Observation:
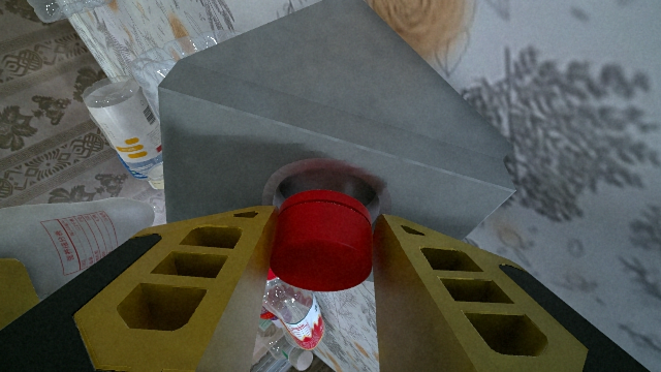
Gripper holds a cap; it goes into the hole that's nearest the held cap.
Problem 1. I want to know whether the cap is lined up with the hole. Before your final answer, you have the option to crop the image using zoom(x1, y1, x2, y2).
zoom(230, 80, 420, 270)
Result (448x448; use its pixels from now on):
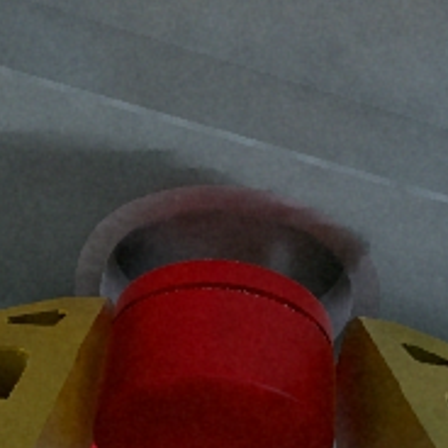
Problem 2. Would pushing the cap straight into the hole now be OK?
Yes. It's lined up and straight, so slide it straight in.
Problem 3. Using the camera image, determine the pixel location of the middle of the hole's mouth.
(224, 300)
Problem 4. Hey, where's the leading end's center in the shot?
(220, 333)
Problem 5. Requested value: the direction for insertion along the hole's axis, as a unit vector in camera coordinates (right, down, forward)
[0.05, -0.72, 0.69]
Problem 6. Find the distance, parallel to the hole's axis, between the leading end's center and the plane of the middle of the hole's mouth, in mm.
6 mm
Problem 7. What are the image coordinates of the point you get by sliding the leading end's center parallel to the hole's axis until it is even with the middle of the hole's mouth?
(223, 300)
